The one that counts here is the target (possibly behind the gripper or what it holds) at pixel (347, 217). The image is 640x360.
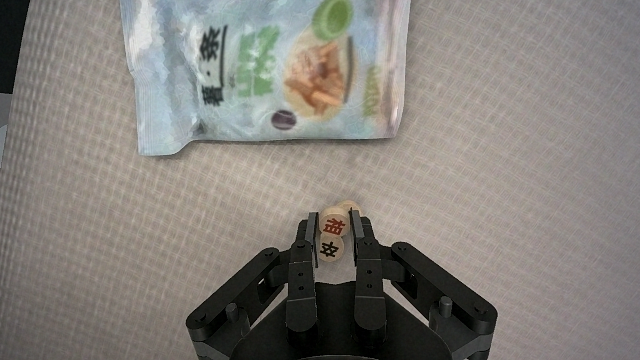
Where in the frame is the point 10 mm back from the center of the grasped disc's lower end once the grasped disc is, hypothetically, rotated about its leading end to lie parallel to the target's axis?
(334, 221)

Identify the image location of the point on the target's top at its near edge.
(346, 203)

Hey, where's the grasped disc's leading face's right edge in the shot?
(349, 215)

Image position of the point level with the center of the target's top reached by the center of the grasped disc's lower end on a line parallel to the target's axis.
(334, 213)

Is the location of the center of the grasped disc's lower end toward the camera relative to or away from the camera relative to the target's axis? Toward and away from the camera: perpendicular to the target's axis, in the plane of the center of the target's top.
toward

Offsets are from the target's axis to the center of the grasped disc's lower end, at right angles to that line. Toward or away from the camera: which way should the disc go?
Away from the camera

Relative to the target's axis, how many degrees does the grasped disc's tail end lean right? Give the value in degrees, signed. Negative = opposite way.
-2.3

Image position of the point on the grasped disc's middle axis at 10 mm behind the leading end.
(334, 225)

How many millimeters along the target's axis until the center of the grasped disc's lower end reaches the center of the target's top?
10.0 mm

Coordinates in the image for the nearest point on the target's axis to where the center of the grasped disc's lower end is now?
(348, 221)

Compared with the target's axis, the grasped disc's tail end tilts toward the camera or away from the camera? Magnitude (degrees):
away, 18.6°

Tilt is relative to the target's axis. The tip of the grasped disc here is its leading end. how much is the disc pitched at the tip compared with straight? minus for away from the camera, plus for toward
+18.6°

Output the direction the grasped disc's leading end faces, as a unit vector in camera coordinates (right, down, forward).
[0.03, -0.50, 0.86]
